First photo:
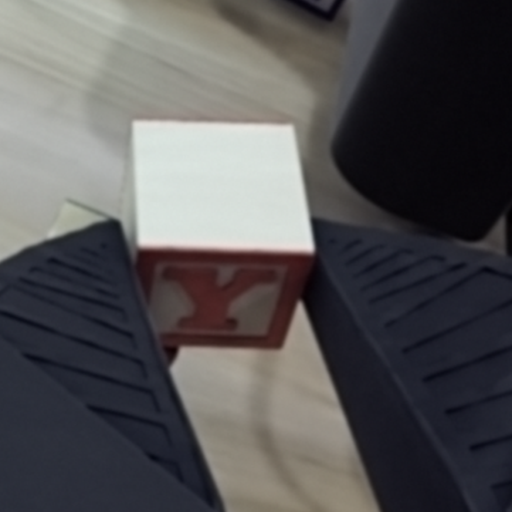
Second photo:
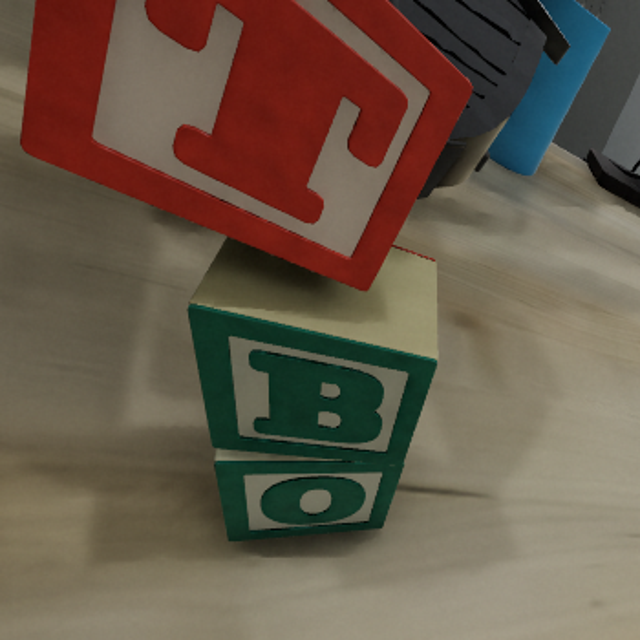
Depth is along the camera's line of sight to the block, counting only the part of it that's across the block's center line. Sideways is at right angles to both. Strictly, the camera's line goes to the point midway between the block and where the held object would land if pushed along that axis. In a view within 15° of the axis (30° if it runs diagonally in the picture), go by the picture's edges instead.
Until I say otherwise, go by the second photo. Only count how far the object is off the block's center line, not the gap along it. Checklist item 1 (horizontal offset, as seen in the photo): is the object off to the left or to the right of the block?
Left
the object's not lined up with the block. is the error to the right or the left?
to the left
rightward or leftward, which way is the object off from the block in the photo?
leftward
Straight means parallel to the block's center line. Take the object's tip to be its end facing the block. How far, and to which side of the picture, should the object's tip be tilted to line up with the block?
16° to the right
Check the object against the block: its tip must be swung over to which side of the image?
Right
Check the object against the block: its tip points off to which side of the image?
Left
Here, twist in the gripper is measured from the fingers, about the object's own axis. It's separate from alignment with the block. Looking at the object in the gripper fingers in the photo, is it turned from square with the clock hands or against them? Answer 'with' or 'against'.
with
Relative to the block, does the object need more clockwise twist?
Yes.
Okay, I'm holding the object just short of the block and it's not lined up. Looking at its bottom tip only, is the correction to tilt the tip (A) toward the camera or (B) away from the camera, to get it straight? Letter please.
B
